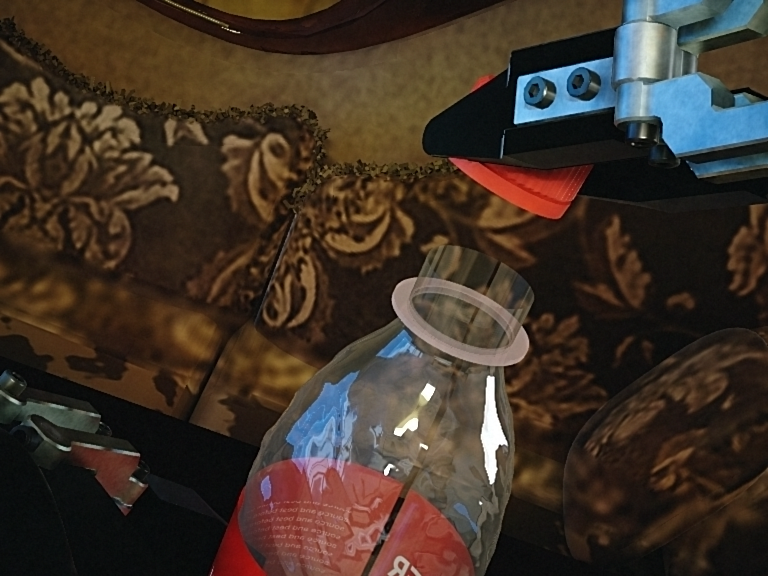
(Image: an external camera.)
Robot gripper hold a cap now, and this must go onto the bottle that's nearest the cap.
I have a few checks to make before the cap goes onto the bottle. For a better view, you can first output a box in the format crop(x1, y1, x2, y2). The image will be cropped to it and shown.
crop(330, 110, 680, 460)
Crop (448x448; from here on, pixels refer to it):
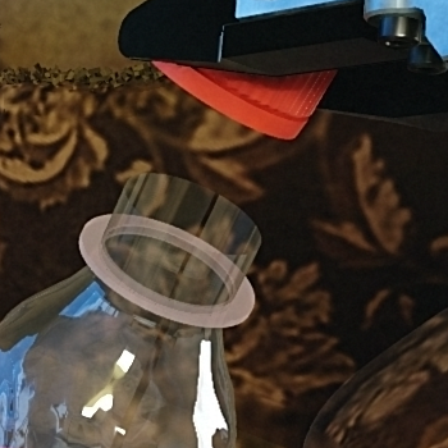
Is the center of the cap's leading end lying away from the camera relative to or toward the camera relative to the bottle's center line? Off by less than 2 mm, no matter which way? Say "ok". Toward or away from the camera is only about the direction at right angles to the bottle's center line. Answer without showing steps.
away
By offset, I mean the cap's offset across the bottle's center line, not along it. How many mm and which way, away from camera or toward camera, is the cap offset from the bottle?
5.6 mm away from the camera.
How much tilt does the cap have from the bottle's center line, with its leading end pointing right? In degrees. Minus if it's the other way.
-7
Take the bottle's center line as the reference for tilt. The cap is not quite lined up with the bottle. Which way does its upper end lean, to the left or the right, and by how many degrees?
To the right, 7°
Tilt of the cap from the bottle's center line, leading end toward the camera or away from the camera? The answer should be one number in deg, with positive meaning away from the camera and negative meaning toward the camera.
-8
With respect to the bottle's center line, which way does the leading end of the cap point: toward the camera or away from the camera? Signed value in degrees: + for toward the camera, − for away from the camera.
+8
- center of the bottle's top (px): [169, 264]
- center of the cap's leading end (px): [219, 88]
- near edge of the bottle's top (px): [152, 303]
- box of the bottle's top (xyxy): [81, 213, 255, 320]
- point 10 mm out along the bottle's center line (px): [191, 216]
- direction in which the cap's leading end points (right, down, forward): [-0.49, 0.81, 0.32]
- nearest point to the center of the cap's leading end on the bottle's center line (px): [240, 110]
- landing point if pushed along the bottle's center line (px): [150, 240]
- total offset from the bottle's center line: 7.3 mm
